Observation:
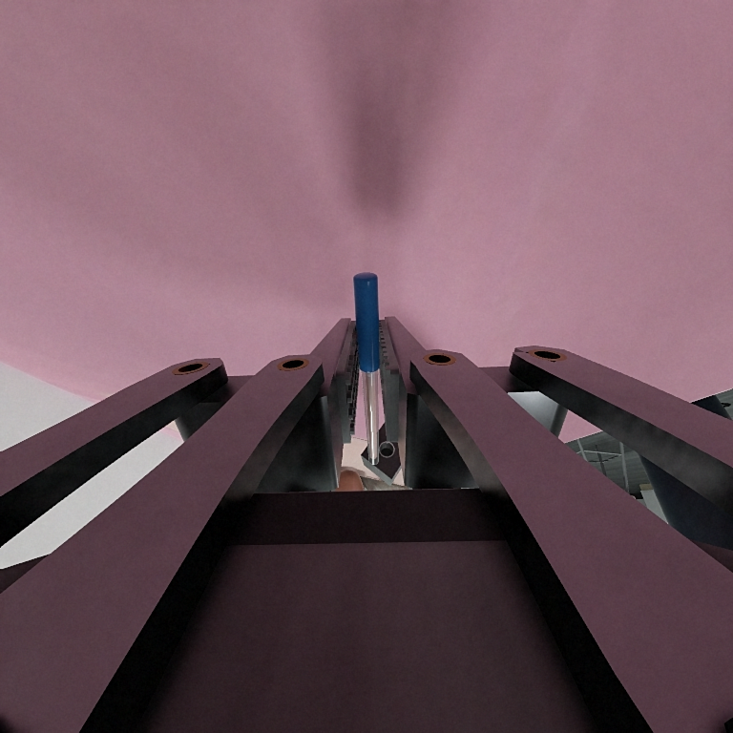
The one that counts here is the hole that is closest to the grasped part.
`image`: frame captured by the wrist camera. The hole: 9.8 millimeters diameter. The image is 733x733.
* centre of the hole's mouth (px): (386, 449)
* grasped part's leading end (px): (373, 460)
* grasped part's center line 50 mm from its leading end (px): (371, 413)
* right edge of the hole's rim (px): (393, 449)
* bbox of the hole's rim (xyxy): [379, 442, 393, 456]
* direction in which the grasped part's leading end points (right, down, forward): [0.04, 0.77, 0.63]

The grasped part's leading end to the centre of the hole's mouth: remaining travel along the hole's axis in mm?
Unclear from nearly end-on: probably 0 to 9 mm. A look from the side would settle it.
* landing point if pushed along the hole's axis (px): (374, 461)
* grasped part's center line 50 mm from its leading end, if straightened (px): (371, 439)
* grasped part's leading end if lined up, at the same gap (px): (386, 448)

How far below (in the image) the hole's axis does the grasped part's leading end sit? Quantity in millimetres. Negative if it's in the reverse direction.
8.1

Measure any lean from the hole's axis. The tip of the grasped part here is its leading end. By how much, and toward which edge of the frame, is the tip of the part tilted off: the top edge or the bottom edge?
18° toward the bottom edge

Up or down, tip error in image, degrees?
Down 18°
